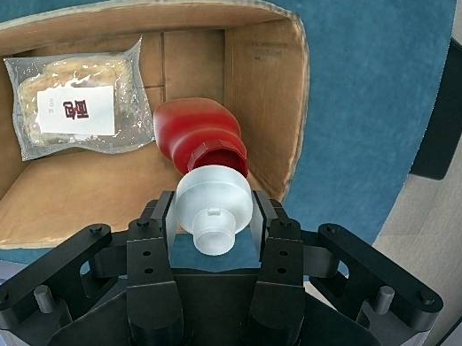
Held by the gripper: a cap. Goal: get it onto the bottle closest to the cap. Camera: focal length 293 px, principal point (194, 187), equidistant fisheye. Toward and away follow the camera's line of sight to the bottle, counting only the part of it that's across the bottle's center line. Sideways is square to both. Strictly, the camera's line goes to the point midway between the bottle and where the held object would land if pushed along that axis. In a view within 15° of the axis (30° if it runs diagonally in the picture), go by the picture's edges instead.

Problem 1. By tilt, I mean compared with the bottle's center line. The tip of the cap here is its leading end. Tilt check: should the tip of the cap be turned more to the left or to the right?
left
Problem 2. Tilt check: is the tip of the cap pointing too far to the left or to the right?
right
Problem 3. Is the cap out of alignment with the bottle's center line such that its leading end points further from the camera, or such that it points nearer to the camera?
nearer
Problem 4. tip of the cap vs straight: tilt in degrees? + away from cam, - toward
-5°
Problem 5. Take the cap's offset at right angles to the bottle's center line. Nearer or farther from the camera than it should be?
farther
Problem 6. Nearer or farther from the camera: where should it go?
nearer
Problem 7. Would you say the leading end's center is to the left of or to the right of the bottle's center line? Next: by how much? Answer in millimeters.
left, 8.6 mm
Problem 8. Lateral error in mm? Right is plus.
-8.6 mm
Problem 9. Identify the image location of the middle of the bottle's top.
(220, 174)
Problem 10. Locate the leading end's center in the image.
(213, 195)
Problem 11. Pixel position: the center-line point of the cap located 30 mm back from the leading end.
(214, 235)
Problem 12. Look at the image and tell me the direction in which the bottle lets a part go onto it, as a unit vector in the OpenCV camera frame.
[-0.16, -0.47, 0.87]
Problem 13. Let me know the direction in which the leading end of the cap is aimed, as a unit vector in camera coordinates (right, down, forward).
[0.04, -0.63, 0.78]
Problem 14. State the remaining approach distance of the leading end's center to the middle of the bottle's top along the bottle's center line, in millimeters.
15.3 mm
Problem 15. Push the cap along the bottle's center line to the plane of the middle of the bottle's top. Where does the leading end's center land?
(208, 182)
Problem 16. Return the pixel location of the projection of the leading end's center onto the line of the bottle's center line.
(226, 185)
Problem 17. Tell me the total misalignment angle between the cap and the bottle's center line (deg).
16°
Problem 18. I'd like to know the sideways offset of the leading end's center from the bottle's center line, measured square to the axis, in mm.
8.8 mm
